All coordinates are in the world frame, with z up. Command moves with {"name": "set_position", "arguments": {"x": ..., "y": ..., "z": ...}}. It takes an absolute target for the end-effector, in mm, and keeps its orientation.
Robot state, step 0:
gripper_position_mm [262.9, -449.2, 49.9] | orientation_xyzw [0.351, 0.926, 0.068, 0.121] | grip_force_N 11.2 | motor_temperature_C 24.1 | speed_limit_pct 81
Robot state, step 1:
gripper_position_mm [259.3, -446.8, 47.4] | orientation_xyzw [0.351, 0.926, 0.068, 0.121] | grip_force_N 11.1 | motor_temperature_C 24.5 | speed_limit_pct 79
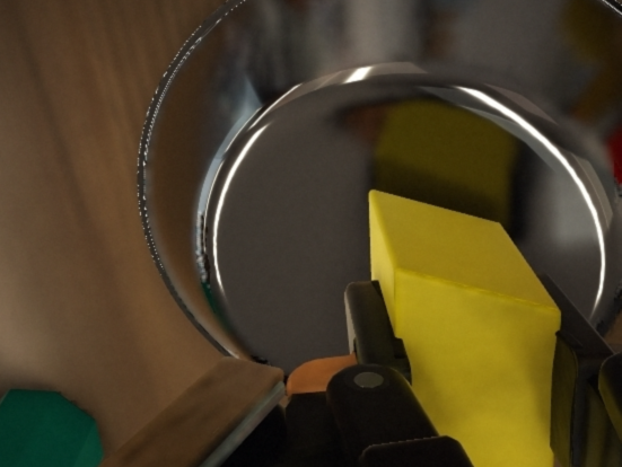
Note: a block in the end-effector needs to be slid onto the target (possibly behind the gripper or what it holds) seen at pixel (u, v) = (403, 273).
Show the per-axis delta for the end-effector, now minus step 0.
[-3.6, 2.4, -2.5]
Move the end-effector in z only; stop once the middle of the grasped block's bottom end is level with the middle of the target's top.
{"name": "set_position", "arguments": {"x": 259.3, "y": -446.8, "z": 37.1}}
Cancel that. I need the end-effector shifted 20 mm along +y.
{"name": "set_position", "arguments": {"x": 259.3, "y": -426.8, "z": 47.4}}
